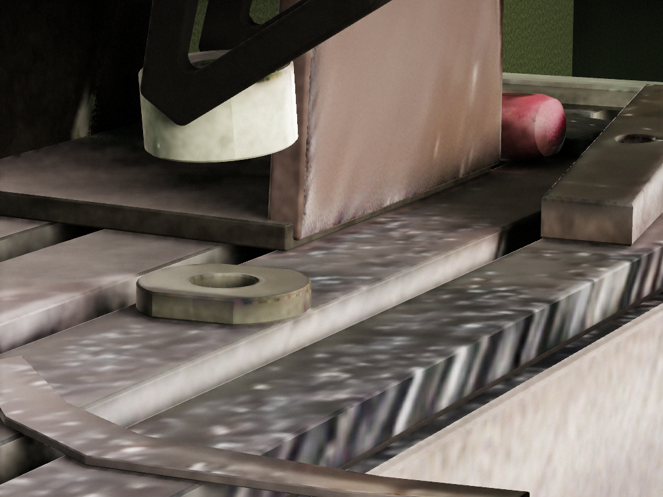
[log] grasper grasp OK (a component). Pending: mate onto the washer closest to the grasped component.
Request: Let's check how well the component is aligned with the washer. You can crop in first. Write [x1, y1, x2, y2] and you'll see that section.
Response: [50, 40, 330, 320]
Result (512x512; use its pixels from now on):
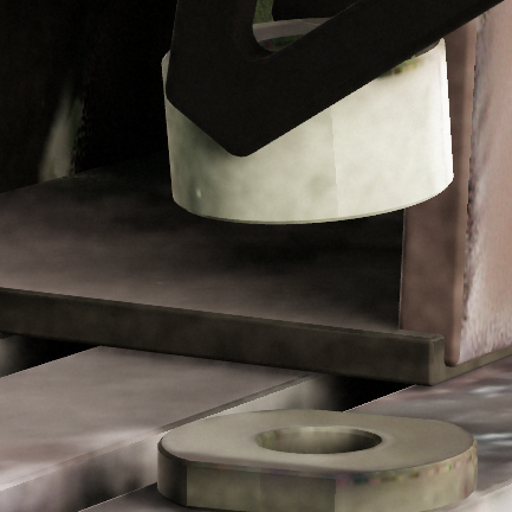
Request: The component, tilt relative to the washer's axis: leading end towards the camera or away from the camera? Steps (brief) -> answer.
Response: If it were straight, the component would be seen about 81° from end-on
It's seen about 76° from end-on
Its top leans 81 - 76 = 5° towards the camera, so its leading end points away from the camera
Final answer: away
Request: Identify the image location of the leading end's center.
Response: [313, 188]
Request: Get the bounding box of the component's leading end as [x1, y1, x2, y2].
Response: [173, 154, 453, 225]
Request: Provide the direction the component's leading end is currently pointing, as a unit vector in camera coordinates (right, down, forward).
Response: [0.06, 0.96, 0.28]
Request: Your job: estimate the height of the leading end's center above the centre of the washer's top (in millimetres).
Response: 36.7 mm
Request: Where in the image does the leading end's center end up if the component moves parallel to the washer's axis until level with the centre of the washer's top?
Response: [314, 440]
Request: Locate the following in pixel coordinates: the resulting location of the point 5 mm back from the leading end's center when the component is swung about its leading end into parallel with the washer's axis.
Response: [313, 154]
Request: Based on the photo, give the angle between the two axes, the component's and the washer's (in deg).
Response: 6°
